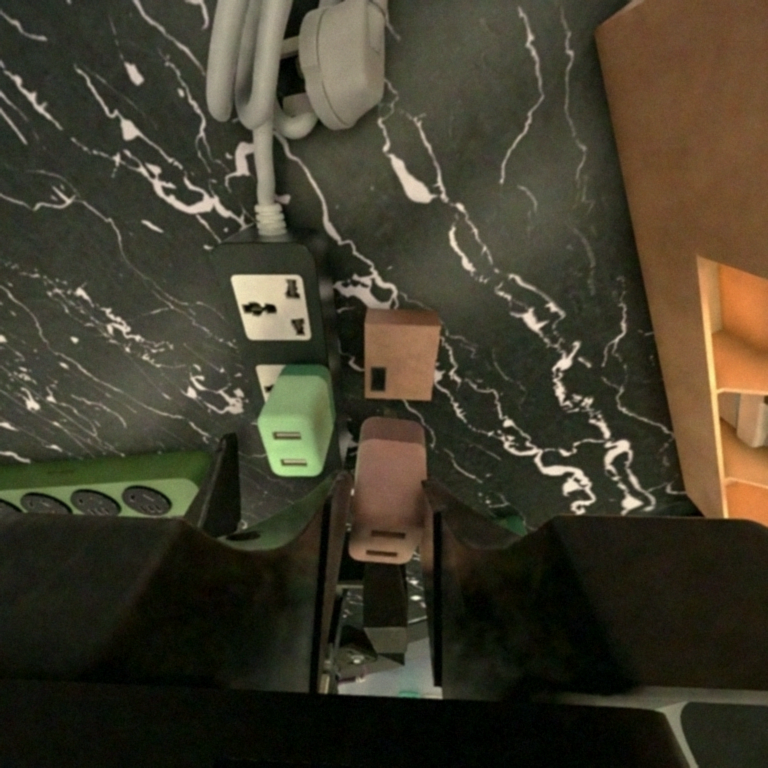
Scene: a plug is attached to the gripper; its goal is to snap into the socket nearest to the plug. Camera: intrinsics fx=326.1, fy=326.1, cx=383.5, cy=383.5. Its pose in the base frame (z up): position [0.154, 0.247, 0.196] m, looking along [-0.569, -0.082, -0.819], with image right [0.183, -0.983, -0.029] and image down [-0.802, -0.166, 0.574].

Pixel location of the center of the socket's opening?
(378, 379)
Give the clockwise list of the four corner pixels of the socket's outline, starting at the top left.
(371, 367), (385, 368), (384, 390), (371, 390)
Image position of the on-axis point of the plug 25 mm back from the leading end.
(387, 461)
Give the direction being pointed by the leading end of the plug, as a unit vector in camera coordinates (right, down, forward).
[0.03, -0.68, 0.73]
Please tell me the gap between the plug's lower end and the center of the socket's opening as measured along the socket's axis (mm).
35.1
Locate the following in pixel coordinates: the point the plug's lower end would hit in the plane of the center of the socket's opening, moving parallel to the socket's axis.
(390, 379)
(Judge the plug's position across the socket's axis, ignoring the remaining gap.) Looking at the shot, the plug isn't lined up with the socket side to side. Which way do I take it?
Left
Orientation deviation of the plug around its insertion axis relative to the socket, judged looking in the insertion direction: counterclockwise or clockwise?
clockwise
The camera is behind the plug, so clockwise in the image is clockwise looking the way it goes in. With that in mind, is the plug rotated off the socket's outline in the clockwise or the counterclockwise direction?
It's rotated off in the clockwise direction.
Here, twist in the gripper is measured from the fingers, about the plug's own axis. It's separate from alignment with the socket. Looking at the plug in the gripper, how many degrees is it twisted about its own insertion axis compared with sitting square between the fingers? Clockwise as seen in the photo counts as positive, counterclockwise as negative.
9°
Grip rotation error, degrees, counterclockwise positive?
-9°
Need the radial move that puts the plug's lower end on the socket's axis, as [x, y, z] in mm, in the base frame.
[-1.5, 6.8, 0.0]
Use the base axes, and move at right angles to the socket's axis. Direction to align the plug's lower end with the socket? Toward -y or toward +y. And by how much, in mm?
6.8 mm +y
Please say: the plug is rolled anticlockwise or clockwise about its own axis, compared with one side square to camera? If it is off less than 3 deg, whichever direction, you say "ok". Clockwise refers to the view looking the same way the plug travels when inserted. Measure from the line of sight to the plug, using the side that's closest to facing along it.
Clockwise
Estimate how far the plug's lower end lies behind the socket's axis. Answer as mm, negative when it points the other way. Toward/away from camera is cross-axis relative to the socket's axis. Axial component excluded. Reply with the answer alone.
-0.5
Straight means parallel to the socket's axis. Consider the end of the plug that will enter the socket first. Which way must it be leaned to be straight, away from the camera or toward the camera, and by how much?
Away from the camera, 8°
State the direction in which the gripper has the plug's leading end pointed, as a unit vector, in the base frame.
[0.13, 0.02, -0.99]
